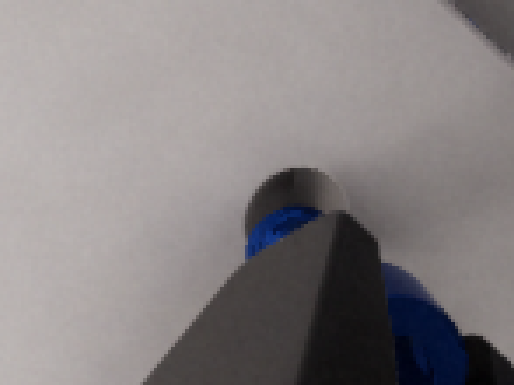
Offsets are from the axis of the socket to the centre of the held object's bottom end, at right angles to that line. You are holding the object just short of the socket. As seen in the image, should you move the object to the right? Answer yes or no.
Yes
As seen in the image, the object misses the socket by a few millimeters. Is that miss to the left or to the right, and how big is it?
To the left, 1.2 mm
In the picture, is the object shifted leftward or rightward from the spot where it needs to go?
It's shifted leftward.
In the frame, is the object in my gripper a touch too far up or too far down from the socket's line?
down
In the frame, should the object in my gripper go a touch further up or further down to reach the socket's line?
up
